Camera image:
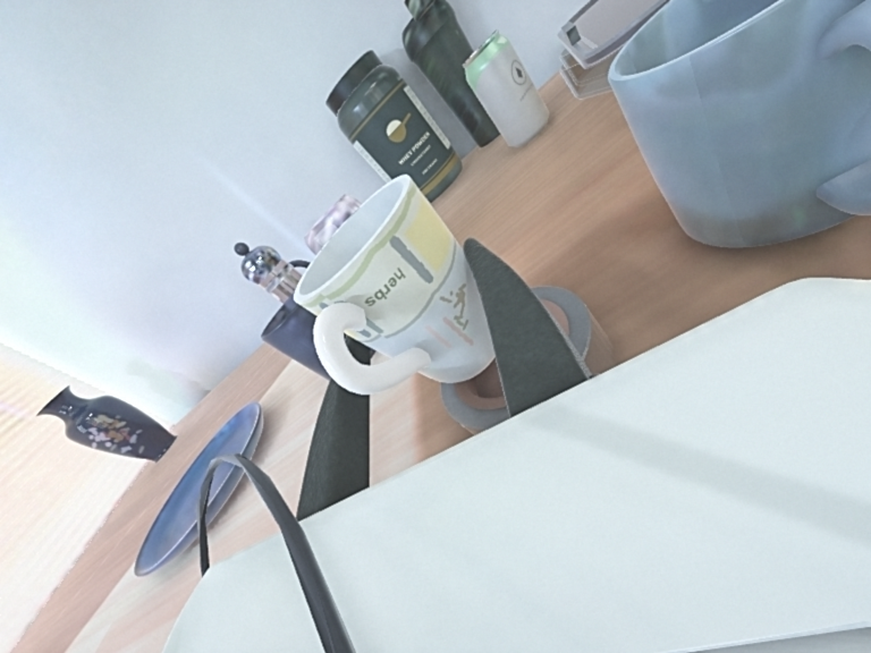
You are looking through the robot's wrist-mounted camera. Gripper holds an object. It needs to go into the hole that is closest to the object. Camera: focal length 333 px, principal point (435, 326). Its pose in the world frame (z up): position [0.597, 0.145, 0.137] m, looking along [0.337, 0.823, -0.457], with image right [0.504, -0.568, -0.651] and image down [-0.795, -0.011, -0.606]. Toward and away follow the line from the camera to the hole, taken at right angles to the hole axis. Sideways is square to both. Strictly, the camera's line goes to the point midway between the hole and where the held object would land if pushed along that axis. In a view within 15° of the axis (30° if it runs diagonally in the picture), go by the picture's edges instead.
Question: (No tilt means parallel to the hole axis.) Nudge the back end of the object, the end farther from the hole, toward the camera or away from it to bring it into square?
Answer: Away from it

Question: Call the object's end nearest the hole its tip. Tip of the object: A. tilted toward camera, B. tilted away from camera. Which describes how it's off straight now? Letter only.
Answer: B

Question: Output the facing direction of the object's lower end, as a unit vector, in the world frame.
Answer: [0.04, 0.05, -1.00]

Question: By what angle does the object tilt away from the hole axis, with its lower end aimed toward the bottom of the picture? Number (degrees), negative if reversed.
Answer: -1

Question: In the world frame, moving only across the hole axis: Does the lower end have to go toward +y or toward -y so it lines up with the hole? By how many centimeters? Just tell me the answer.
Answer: 2.28 cm -y

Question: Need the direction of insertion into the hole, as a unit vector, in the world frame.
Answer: [0.00, 0.00, -1.00]

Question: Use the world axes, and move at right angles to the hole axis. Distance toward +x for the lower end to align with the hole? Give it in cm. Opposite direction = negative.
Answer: 0.28

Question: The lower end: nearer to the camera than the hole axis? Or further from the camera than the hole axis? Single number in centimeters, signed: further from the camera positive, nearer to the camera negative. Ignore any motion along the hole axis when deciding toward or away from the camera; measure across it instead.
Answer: 1.92

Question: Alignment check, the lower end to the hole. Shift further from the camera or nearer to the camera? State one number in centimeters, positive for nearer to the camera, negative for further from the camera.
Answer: 1.92

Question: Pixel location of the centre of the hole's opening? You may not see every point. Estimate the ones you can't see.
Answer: (504, 349)

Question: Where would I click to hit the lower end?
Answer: (468, 346)

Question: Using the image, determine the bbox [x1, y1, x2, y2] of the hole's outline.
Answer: [461, 307, 556, 398]

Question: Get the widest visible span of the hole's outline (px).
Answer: 111

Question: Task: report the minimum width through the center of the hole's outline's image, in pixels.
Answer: 70

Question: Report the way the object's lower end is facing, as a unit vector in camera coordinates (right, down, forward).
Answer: [0.64, 0.57, 0.51]

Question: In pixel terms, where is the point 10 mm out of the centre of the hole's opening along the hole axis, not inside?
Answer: (493, 338)

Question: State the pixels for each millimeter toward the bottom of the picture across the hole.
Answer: 1.9

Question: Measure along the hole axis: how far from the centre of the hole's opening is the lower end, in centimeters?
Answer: 0.44 cm

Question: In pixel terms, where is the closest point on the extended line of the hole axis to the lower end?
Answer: (499, 344)

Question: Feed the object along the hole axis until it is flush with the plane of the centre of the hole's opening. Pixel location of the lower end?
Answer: (473, 350)
